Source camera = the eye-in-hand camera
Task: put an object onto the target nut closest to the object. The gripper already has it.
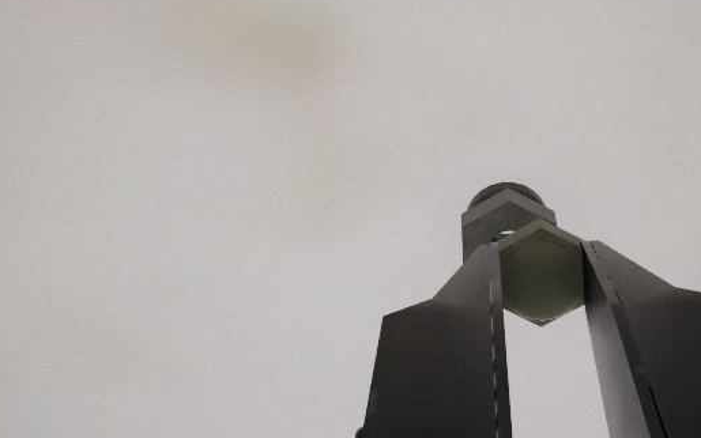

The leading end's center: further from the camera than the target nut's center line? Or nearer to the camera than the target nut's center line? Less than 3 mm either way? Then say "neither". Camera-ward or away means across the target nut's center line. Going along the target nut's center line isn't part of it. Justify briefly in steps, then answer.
Leading end at (539, 265), target nut at (510, 252)
Gap along the axis ≈ 8.3 mm
Pushed straight on, it lands at (534, 239)
Its miss has a component of 10.5 px nearer to the camera
Scale that way ≈ 6.15 px/mm
Offset = 10.5 / 6.15 = 1.7 mm
Answer: neither

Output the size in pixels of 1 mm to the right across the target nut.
6.8

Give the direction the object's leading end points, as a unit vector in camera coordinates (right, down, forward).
[0.02, -0.35, 0.94]

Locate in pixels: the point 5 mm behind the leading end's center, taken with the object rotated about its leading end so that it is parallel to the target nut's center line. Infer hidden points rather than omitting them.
(542, 282)
